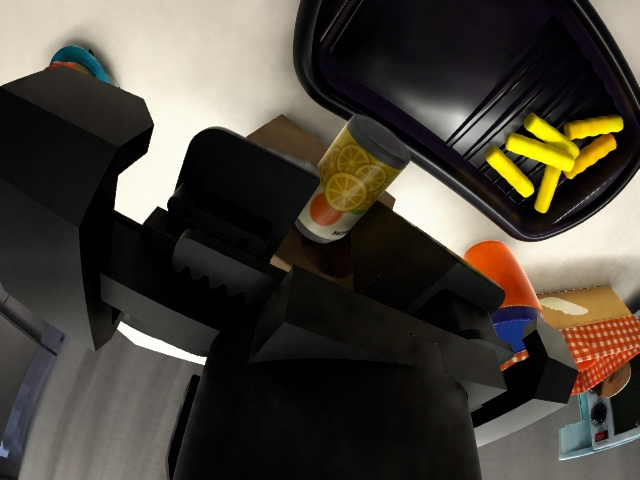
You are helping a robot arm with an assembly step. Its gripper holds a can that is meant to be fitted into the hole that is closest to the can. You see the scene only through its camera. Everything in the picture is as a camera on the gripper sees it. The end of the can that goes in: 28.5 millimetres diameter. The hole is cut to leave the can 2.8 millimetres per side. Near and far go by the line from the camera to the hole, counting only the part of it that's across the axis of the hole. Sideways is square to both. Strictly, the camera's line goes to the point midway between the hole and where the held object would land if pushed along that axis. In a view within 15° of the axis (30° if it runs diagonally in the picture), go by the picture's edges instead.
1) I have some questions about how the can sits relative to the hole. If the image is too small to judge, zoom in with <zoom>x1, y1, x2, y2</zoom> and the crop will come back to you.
<zoom>190, 110, 430, 350</zoom>
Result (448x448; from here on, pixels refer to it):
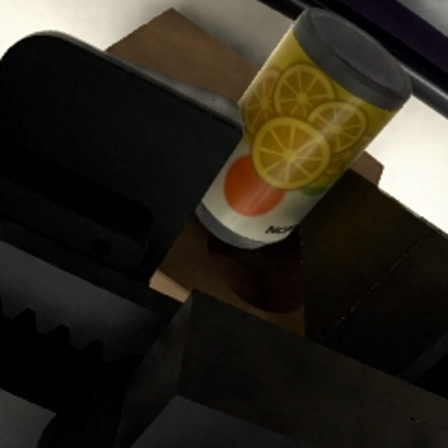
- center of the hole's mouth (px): (264, 255)
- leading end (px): (232, 211)
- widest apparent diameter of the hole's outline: 128 px
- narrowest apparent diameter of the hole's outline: 89 px
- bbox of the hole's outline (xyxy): [207, 203, 317, 313]
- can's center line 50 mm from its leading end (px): (353, 59)
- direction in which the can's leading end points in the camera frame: [-0.50, 0.59, 0.63]
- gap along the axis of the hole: 7.2 mm
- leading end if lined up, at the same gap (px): (279, 241)
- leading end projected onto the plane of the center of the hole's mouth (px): (219, 227)

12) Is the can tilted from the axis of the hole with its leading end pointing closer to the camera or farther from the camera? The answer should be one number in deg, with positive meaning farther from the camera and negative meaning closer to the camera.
-5

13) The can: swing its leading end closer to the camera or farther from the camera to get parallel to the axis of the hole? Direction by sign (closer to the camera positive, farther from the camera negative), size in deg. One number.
-5

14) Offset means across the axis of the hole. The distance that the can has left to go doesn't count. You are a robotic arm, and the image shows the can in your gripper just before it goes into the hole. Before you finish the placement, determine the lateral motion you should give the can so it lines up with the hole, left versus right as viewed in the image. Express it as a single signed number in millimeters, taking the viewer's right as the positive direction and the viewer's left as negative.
+13.7 mm
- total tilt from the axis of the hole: 5°
